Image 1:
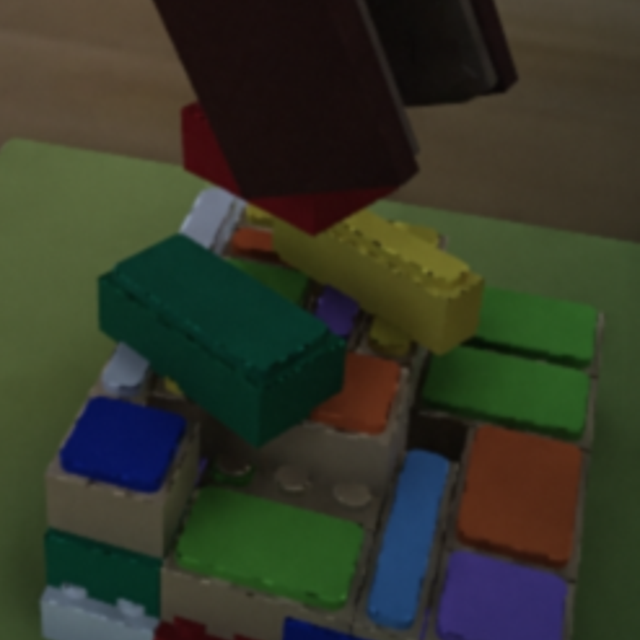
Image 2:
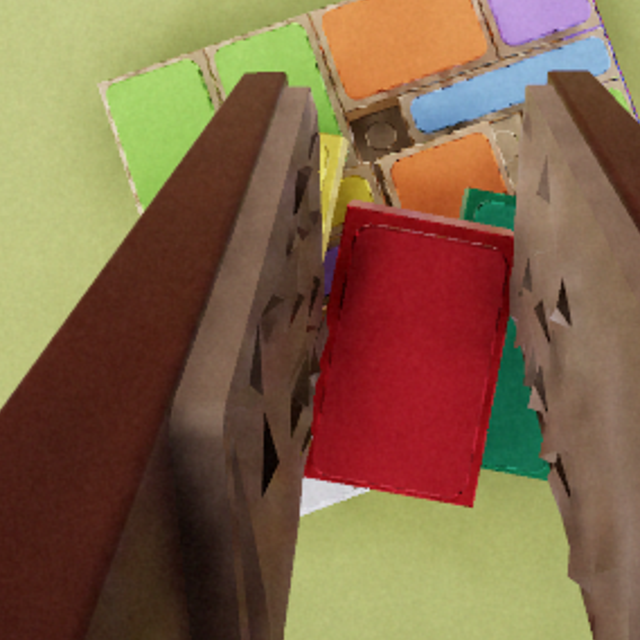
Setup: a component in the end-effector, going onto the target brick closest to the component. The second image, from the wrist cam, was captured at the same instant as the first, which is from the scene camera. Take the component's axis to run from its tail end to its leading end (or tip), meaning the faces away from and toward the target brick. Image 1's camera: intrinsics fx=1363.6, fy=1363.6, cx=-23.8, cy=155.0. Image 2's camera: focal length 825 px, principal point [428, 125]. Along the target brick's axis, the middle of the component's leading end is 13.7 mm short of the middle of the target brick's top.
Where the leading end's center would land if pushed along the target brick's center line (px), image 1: [283, 261]
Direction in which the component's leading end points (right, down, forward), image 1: [0.12, 0.86, 0.49]
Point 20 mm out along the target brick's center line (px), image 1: [220, 170]
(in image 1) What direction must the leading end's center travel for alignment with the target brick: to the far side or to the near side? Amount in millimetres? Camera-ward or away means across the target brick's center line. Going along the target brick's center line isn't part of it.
Near side, 8.7 mm
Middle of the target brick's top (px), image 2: [512, 335]
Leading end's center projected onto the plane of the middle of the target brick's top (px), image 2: [408, 313]
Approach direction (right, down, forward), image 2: [-0.03, 0.09, 1.00]
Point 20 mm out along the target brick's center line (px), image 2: [540, 372]
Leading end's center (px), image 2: [408, 332]
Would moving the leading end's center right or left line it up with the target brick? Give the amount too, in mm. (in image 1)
Left, 8.7 mm
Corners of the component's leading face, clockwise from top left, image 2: [353, 199], [509, 229], [464, 466], [305, 437]
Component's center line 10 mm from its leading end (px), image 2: [410, 357]
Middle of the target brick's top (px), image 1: [217, 296]
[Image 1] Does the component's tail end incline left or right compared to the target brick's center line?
Left
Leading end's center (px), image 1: [288, 179]
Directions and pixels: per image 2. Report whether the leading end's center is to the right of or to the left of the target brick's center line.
Left
